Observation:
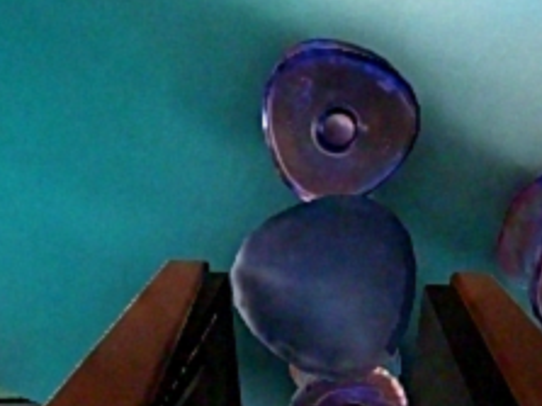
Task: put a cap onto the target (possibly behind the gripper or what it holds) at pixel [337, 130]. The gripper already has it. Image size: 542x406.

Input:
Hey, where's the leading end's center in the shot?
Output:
(328, 285)
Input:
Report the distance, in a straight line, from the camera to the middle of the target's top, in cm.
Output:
8.8 cm
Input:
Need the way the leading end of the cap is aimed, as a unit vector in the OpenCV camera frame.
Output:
[-0.04, 0.00, 1.00]
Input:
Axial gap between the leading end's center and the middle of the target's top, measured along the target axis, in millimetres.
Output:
Unclear from nearly end-on: probably 25 to 36 mm. A side view would help.
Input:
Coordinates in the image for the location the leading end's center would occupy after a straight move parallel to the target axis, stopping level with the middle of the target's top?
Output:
(326, 204)
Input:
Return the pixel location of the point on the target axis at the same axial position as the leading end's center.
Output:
(345, 184)
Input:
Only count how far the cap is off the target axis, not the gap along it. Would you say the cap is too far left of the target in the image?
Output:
Yes
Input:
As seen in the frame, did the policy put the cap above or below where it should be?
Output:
Below
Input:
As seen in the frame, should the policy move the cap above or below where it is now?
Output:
Above
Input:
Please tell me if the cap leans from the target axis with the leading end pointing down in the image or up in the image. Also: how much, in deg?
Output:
24.9° down
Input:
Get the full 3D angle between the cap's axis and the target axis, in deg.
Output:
25.0
